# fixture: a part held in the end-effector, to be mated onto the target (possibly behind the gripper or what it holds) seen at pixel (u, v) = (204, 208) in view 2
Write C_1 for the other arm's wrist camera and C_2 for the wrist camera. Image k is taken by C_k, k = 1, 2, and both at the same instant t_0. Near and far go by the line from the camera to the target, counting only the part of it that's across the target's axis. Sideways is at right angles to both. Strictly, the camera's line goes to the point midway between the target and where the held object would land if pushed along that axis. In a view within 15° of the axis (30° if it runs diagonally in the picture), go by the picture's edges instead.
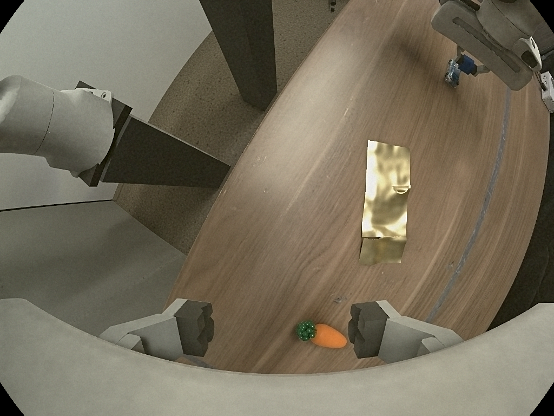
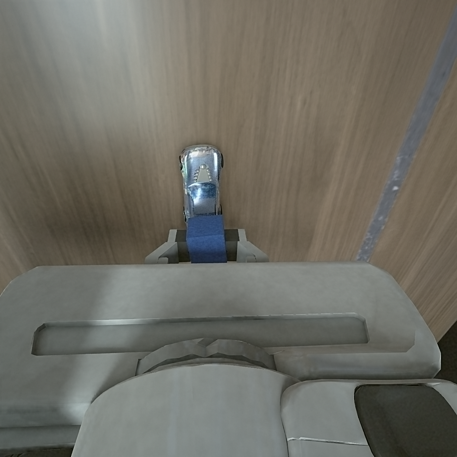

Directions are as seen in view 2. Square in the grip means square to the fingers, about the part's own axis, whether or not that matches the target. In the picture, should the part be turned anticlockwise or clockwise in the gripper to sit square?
clockwise
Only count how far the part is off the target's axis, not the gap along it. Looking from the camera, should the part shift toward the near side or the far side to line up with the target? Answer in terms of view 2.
Near side
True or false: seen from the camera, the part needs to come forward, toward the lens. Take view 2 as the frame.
True
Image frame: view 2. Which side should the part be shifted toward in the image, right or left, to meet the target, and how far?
Right, 2 mm
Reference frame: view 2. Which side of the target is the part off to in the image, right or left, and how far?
Left, 2 mm
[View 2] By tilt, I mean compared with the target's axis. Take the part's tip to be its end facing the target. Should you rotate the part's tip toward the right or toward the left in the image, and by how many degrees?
Toward the left, 9°
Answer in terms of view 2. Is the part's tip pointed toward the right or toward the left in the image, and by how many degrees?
Toward the right, 9°
